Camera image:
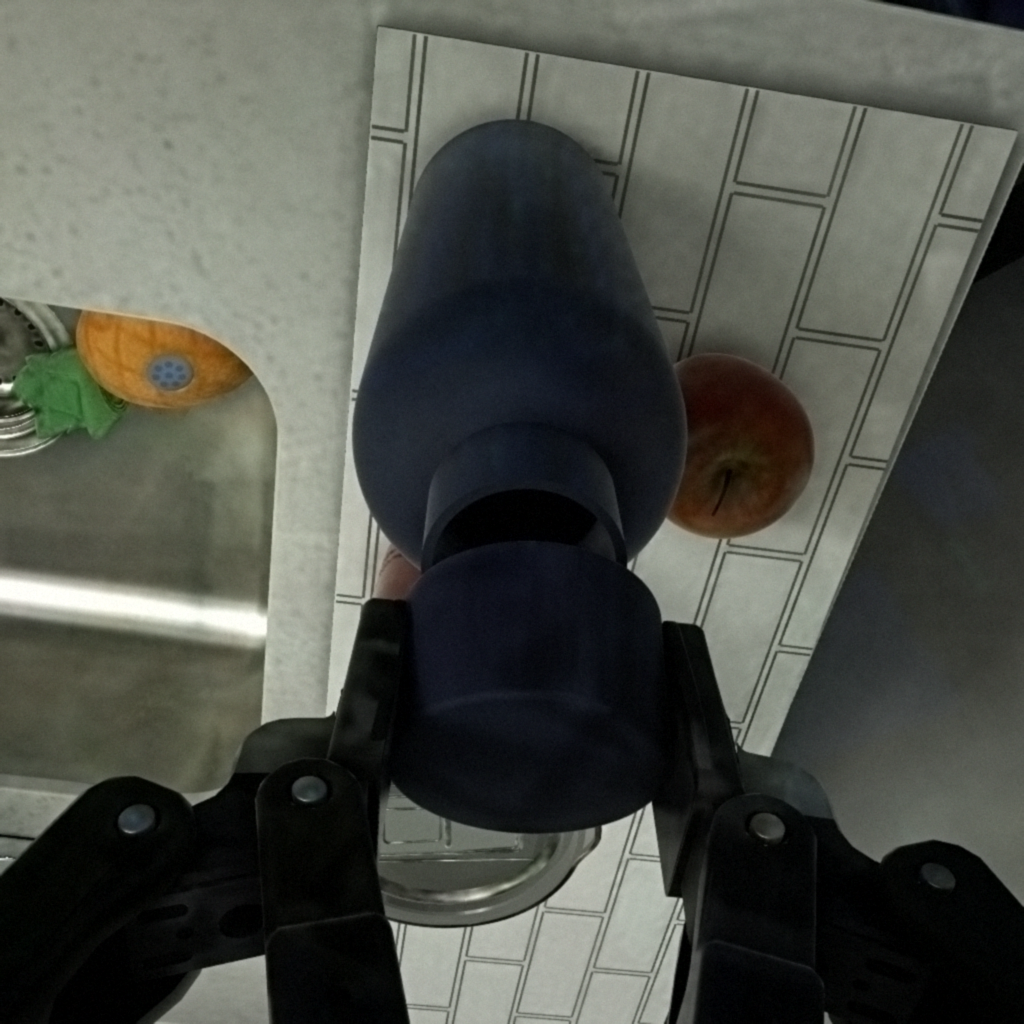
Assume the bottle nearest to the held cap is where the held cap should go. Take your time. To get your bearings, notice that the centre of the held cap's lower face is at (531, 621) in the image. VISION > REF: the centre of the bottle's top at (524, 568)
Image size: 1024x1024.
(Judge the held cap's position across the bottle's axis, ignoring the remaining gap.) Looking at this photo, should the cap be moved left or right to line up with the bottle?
It should be moved left.

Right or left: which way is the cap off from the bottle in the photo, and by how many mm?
Right, 1 mm

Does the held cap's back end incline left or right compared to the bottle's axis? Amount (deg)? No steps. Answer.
left, 3°

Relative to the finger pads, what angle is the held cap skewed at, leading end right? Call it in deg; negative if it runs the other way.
0

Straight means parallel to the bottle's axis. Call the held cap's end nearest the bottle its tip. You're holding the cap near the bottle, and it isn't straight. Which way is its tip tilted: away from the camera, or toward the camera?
toward

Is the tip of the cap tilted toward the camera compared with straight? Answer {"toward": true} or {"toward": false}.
{"toward": true}

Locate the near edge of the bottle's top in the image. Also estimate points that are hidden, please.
(520, 477)

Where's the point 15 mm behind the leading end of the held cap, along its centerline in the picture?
(528, 700)

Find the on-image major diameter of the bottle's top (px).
207 px

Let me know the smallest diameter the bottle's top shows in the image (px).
169 px

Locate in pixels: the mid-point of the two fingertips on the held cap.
(528, 649)

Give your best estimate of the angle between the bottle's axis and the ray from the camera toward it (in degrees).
35°

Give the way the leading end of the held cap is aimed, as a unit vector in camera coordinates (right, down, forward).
[0.04, -0.74, 0.67]

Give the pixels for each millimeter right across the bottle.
5.7

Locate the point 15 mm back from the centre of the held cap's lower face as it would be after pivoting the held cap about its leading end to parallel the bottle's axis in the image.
(533, 682)

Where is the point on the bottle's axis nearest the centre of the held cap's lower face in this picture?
(526, 619)

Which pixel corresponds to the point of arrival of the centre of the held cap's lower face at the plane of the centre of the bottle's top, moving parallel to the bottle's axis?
(528, 570)

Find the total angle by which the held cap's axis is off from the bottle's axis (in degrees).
16°
